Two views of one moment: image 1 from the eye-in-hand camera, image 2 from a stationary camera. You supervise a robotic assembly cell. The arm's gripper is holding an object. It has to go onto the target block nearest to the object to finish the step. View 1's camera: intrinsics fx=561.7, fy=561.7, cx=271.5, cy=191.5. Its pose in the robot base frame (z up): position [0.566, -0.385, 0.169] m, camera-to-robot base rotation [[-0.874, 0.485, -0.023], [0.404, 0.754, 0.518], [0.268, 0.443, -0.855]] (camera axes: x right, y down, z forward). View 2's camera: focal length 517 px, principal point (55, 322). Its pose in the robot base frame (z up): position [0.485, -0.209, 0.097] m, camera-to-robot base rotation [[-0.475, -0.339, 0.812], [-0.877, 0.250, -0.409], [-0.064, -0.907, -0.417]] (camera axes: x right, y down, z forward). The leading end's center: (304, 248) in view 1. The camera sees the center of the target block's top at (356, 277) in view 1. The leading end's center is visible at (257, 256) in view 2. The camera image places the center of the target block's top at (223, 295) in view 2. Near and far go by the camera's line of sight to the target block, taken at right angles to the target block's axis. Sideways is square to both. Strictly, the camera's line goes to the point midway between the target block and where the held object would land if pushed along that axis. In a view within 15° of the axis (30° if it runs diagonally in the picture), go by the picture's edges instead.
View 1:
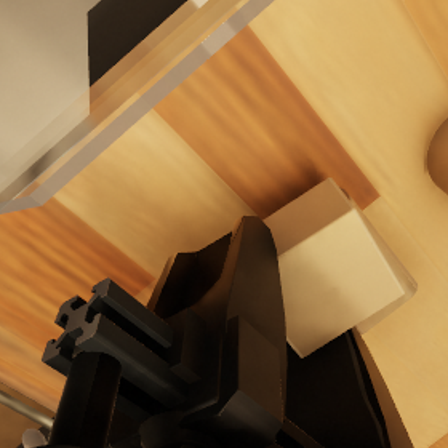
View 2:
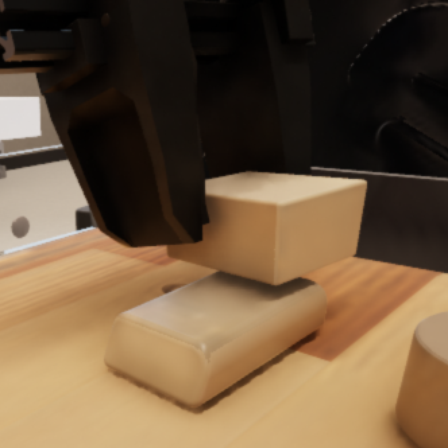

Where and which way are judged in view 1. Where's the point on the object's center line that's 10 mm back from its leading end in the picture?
(317, 271)
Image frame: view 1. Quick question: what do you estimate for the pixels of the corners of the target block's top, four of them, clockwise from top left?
(283, 257), (349, 205), (420, 294), (361, 339)
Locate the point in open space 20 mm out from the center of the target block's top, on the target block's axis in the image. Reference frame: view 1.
(389, 325)
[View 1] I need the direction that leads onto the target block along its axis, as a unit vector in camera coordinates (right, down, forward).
[-0.27, -0.44, 0.86]
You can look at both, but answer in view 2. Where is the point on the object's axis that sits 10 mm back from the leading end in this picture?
(260, 212)
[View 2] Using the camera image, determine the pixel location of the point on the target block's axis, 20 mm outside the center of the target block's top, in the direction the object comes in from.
(230, 194)
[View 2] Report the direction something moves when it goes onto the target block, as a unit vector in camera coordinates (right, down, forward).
[0.06, 0.91, 0.42]
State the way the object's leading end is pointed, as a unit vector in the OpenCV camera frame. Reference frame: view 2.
[0.07, 0.92, 0.40]
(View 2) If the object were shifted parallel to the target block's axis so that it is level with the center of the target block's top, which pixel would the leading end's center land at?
(256, 265)
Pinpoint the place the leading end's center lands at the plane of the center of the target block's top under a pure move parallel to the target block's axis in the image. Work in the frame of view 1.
(301, 243)
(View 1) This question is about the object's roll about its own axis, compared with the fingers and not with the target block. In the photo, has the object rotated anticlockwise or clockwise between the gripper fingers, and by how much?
It has rotated 6° clockwise between the fingers.
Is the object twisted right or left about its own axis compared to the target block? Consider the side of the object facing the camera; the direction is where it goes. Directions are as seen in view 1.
right
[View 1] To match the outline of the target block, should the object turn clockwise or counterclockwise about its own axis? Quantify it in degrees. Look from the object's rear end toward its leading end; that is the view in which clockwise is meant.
6° counterclockwise
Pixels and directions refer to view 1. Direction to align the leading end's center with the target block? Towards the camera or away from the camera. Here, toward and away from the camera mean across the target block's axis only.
away
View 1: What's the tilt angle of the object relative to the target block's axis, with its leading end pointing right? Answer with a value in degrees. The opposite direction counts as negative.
+1
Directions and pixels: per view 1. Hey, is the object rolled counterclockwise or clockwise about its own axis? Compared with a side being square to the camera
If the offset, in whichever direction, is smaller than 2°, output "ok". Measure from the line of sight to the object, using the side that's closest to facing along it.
counterclockwise
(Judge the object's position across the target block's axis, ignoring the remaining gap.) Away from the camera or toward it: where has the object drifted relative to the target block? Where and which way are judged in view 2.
Away from it
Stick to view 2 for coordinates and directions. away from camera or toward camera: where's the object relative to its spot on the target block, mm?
away from camera, 19.7 mm
